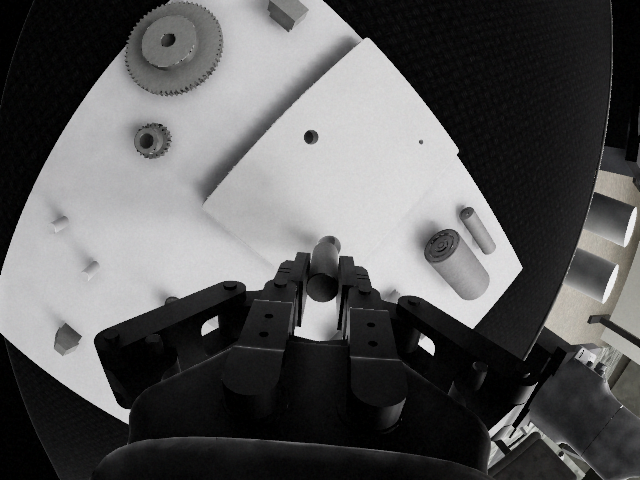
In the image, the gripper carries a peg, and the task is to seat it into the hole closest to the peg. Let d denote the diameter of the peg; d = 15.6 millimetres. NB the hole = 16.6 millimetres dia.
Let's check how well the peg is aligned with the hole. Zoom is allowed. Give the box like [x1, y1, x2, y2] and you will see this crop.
[280, 220, 380, 320]
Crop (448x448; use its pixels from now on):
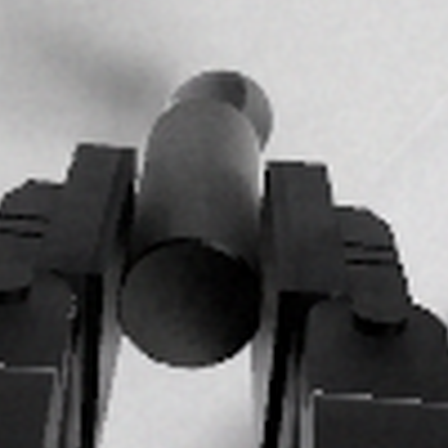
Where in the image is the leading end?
x=203, y=150
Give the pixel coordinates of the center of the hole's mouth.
x=217, y=125
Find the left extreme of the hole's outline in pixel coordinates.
x=160, y=129
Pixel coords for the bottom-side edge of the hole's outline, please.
x=216, y=178
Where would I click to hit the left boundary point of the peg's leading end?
x=146, y=150
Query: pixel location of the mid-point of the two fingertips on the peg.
x=193, y=256
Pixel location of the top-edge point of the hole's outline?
x=217, y=69
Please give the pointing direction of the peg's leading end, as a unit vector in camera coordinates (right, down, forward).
[0.05, -0.29, 0.96]
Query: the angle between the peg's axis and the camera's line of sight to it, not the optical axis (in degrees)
19.6 degrees
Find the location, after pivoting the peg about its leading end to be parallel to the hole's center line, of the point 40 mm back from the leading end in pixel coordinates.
x=294, y=272
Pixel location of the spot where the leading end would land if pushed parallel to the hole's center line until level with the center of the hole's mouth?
x=184, y=124
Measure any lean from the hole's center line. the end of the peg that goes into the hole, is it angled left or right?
right
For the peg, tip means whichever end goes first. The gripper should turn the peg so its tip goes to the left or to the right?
So the tip goes to the left.
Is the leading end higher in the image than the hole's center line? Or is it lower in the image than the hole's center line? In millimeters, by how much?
Higher, 0.5 mm
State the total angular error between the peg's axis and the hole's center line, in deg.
16.5 degrees
